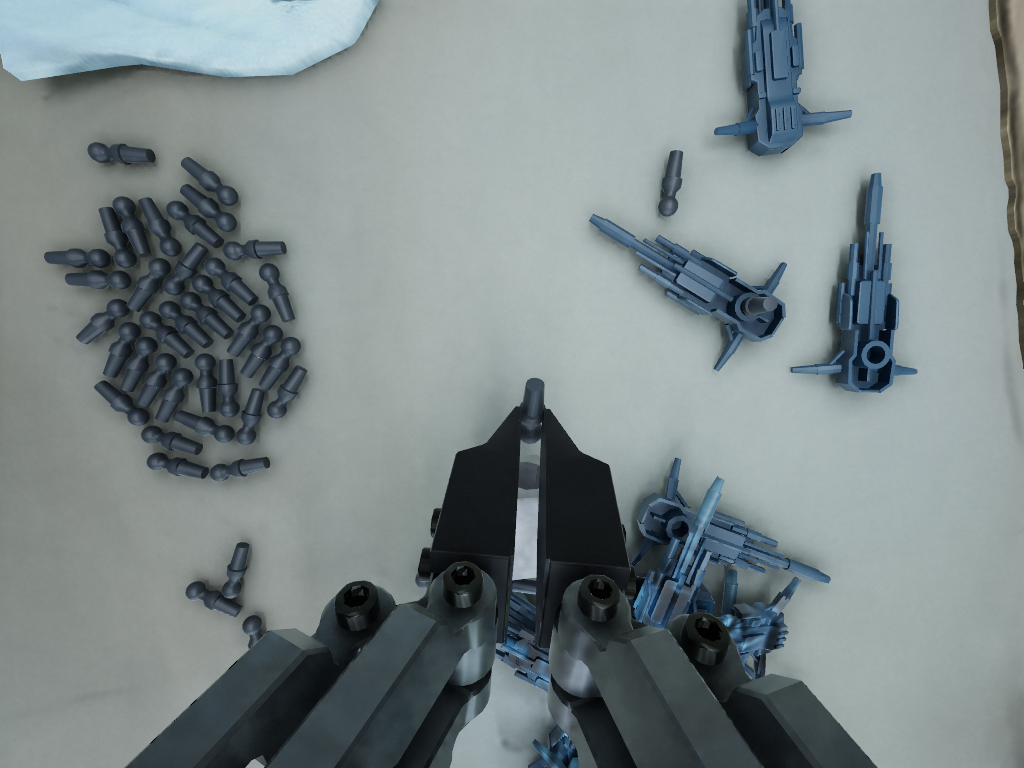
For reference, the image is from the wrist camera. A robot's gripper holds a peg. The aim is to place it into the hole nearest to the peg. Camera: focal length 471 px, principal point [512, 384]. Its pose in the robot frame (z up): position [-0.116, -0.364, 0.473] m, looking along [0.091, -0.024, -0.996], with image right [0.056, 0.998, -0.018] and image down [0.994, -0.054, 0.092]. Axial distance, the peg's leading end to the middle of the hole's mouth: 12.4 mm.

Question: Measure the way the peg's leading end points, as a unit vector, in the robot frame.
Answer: [0.74, -0.09, -0.67]
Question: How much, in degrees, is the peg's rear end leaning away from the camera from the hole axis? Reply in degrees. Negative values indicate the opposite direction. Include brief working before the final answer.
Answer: If it were straight, the peg would be seen about 56° from end-on
It's seen about 36° from end-on
Its rear end leans 56 - 36 = 20° towards the camera, so its leading end points away from the camera
So: -20
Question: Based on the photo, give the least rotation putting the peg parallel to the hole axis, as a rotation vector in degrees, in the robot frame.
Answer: [-4, -20, -1]
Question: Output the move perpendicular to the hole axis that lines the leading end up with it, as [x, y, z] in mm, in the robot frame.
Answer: [0.4, 0.4, 0.7]
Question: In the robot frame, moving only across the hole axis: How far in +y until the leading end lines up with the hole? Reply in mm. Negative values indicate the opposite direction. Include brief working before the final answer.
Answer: Move right ≈ 0.5 mm, along [0.17, 0.98, 0.05]
Move away from the camera ≈ -0.8 mm, along [-0.36, 0.11, -0.93]
y: 0.5 × 0.98 + -0.8 × 0.11 = 0.4 mm
So: 0.4
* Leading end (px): [529, 438]
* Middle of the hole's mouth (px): [526, 475]
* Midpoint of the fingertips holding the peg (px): [532, 411]
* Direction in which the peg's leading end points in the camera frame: [-0.04, 0.67, 0.74]
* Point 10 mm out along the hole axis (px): [530, 447]
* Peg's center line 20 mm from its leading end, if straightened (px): [536, 376]
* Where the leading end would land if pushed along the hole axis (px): [525, 473]
